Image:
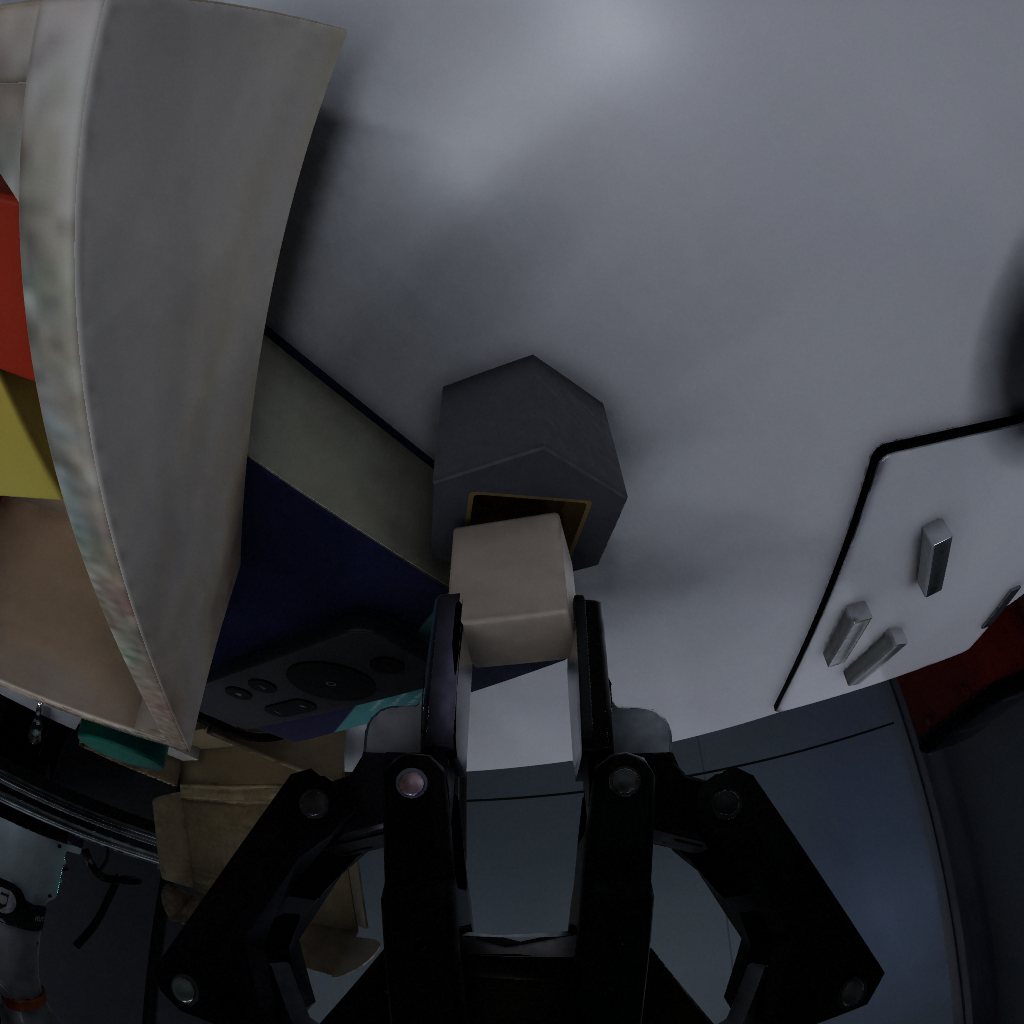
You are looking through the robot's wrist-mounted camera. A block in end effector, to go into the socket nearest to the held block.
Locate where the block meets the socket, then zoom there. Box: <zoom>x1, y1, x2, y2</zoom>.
<zoom>410, 440, 690, 720</zoom>
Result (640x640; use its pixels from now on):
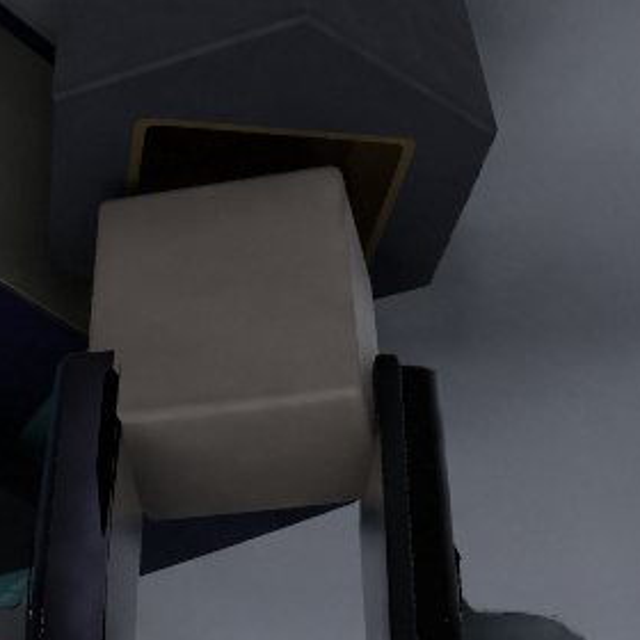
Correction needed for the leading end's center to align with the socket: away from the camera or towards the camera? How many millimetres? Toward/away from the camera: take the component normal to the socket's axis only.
towards, 2 mm
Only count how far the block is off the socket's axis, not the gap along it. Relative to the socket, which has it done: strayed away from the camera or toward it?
away
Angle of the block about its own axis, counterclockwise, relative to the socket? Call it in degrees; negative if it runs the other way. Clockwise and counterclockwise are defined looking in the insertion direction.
23
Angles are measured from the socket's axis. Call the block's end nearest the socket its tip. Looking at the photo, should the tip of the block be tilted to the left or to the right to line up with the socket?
To the left.
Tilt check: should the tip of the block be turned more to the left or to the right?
left
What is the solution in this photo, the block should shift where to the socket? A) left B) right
B
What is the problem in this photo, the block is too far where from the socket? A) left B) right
A
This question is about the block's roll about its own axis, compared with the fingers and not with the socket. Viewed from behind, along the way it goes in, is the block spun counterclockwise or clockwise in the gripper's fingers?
counterclockwise
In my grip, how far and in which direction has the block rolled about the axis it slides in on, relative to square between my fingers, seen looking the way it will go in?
13° counterclockwise
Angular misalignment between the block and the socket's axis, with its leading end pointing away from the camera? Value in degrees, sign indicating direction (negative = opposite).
1
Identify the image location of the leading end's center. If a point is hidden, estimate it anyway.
(240, 242)
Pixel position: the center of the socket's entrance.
(260, 202)
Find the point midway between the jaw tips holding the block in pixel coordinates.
(252, 409)
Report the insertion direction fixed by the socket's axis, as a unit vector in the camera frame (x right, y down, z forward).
[-0.03, -0.74, 0.67]
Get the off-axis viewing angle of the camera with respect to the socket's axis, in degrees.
50 deg
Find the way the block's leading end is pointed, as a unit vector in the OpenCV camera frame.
[0.02, -0.73, 0.68]
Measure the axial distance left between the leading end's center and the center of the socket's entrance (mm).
4 mm
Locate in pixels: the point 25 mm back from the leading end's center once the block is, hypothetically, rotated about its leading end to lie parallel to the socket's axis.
(249, 434)
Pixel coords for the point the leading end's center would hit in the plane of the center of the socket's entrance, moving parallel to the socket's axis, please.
(238, 212)
